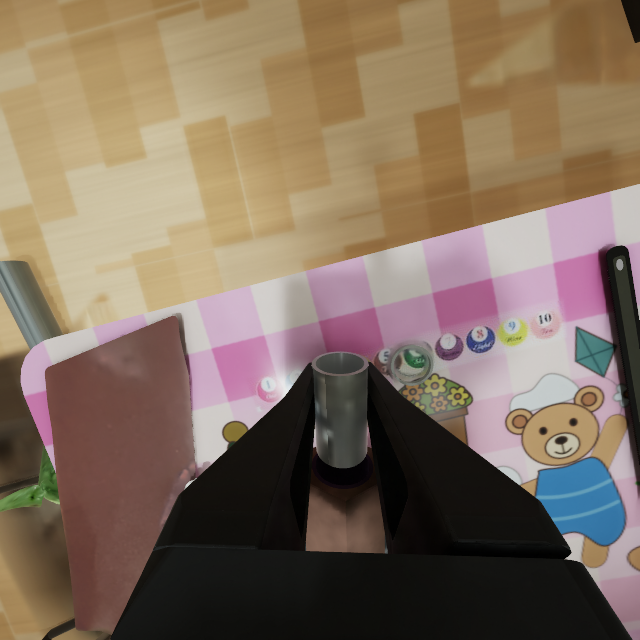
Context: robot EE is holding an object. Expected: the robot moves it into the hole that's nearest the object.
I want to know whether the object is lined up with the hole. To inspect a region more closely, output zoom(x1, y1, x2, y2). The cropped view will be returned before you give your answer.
zoom(240, 310, 480, 550)
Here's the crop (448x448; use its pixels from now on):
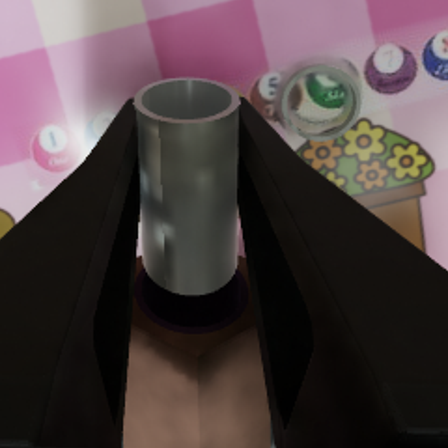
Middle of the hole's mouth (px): [190, 286]
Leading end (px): [189, 254]
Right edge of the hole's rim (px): [240, 288]
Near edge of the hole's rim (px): [191, 327]
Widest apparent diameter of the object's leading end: 95 px
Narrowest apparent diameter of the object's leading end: 74 px
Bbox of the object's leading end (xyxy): [142, 221, 237, 295]
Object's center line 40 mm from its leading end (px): [186, 123]
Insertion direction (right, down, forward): [0.03, 0.99, 0.12]
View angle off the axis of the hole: 51°
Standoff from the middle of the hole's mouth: 7 mm
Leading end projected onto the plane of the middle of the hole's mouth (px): [190, 277]

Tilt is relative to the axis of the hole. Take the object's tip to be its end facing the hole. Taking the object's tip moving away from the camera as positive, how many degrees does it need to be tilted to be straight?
-8°

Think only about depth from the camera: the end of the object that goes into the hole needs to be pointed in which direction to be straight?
Toward the camera

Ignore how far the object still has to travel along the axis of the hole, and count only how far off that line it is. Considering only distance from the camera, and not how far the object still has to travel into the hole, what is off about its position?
It is too far from the camera

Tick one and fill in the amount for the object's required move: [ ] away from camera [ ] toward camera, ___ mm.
Toward camera, 3 mm
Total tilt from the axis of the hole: 8°
